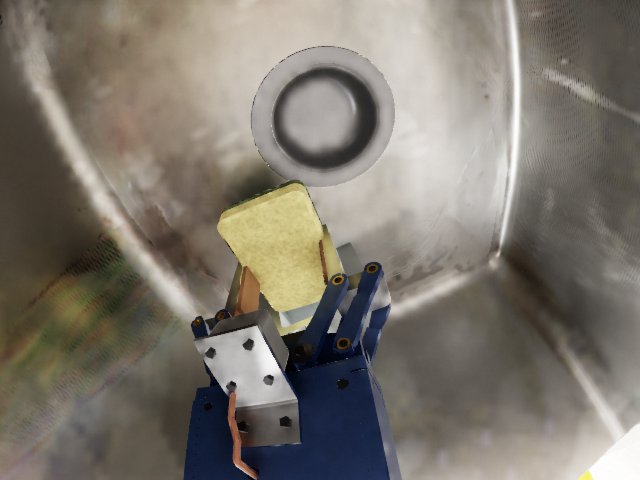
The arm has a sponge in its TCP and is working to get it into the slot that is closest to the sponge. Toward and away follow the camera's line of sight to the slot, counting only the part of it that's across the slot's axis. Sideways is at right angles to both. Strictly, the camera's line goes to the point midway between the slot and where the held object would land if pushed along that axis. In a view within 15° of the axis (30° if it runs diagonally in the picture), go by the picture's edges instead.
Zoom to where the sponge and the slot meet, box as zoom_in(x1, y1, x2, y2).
zoom_in(190, 160, 400, 370)
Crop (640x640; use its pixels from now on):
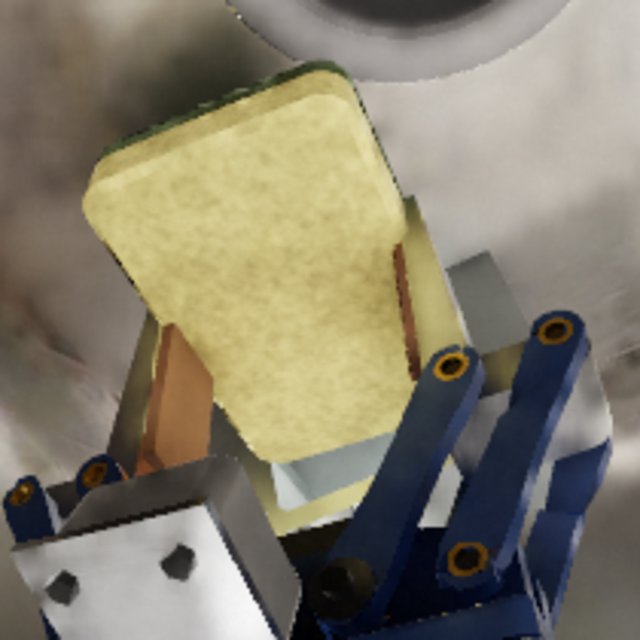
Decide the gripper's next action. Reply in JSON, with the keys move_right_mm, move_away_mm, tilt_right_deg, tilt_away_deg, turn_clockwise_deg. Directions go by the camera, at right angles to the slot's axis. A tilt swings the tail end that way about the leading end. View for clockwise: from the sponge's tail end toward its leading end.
{"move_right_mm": -0.4, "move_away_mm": -6.2, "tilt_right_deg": -1, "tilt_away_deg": -4, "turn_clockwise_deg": -8}
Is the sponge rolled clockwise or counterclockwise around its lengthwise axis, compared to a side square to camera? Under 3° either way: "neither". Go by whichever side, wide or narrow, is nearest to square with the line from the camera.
Clockwise
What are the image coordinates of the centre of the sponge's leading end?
[369, 413]
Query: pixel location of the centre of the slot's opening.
[381, 436]
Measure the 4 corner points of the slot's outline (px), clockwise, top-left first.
[268, 448], [478, 358], [505, 419], [280, 513]
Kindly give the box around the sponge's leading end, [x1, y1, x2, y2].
[274, 356, 474, 470]
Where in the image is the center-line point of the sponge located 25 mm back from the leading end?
[333, 352]
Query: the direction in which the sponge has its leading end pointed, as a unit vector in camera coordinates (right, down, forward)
[0.34, 0.74, 0.57]
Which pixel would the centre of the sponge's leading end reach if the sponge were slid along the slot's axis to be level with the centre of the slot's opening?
[373, 420]
